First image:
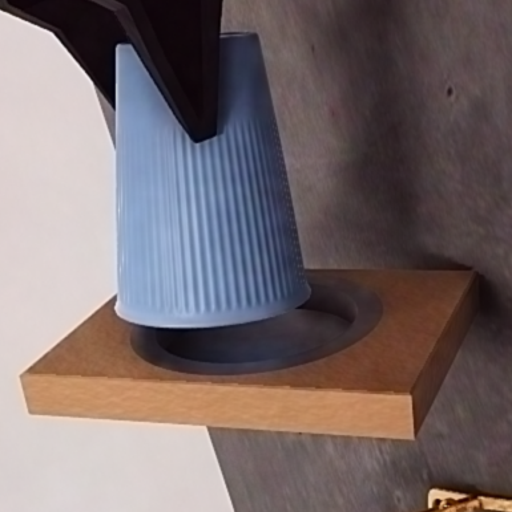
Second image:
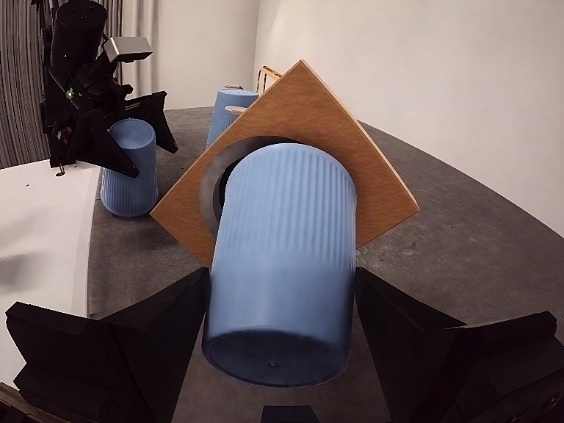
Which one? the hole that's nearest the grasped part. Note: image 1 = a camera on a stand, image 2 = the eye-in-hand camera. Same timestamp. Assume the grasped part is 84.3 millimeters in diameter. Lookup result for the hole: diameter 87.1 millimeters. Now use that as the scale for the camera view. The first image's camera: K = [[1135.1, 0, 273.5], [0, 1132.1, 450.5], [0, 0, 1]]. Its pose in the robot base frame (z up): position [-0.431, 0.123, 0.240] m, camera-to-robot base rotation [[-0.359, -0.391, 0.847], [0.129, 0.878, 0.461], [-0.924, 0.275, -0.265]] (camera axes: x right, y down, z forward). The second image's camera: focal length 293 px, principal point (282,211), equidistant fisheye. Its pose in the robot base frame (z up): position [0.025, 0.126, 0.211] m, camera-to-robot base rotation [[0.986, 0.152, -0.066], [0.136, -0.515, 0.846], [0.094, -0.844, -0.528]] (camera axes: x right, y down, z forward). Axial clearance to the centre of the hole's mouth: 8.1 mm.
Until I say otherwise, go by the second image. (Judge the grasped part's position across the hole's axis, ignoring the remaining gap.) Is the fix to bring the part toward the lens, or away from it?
Away from the lens, 16 mm.
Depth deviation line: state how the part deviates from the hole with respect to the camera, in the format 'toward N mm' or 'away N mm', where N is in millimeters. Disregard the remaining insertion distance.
toward 16 mm
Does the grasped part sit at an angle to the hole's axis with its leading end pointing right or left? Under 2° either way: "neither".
left
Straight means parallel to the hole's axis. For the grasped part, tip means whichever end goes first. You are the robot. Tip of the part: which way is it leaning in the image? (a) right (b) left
b
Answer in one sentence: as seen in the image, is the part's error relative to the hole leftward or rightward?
Its error is rightward.
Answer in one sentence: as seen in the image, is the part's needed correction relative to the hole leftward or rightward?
Its needed correction is leftward.
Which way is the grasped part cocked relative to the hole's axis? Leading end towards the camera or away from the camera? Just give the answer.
towards
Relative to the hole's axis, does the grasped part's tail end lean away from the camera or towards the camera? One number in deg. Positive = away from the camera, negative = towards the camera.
+4
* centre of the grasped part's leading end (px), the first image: (213,300)
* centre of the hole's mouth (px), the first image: (255,319)
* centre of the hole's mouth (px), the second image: (272,212)
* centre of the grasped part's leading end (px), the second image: (290,203)
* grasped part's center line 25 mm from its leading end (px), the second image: (287,228)
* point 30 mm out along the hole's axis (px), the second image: (262,237)
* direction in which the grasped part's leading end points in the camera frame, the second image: [0.08, -0.59, 0.80]
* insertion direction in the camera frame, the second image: [0.16, -0.51, 0.84]
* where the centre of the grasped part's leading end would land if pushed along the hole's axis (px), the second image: (292,197)
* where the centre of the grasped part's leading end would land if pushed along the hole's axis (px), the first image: (216,318)
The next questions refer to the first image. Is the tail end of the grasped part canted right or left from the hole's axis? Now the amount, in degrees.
3° right
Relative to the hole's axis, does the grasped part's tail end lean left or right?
right
